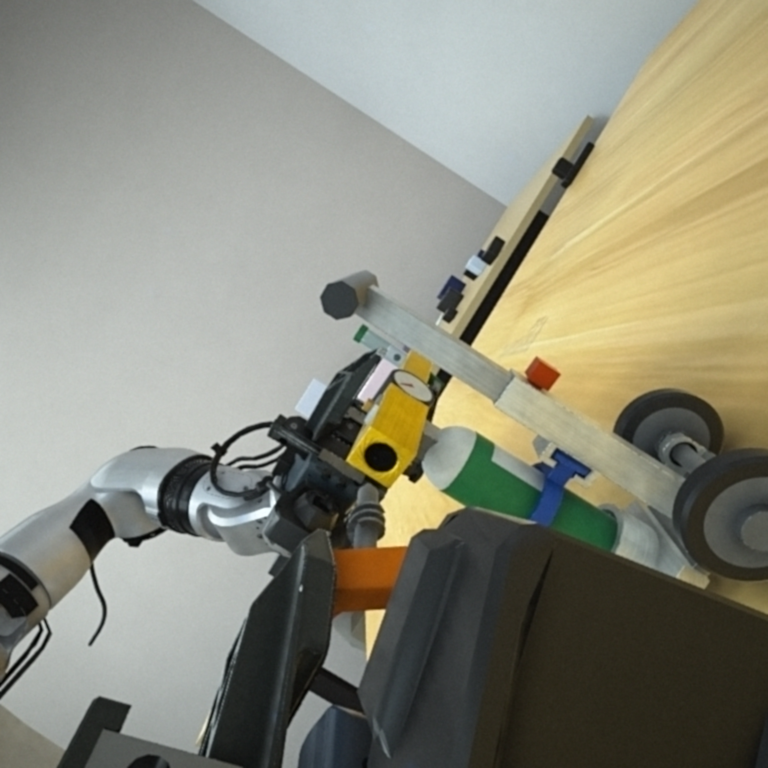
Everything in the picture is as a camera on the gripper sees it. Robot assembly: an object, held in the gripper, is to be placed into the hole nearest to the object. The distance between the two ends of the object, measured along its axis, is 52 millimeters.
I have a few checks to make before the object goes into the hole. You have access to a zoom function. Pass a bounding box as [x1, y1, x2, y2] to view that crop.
[310, 410, 470, 570]
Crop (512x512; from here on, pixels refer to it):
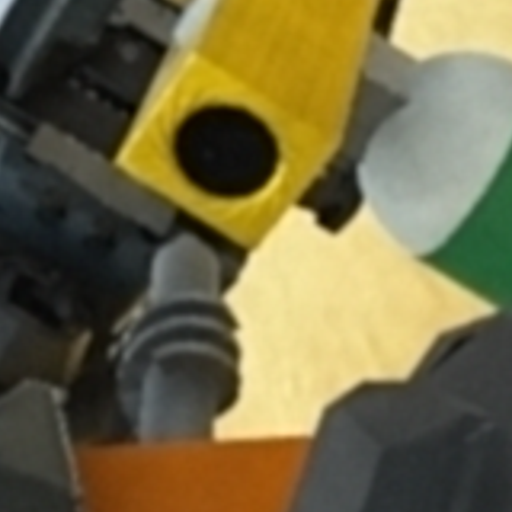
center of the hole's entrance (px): x=224, y=153
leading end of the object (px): x=187, y=244
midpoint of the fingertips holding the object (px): x=184, y=457
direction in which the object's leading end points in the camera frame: [0.00, -0.41, 0.91]
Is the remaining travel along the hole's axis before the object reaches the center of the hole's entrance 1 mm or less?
no
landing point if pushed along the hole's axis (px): x=214, y=168
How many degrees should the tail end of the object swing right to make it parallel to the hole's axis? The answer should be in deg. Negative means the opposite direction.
-10
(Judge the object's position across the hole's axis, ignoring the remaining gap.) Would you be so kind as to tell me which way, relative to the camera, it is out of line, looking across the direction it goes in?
Away from the camera
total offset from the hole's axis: 2.5 mm
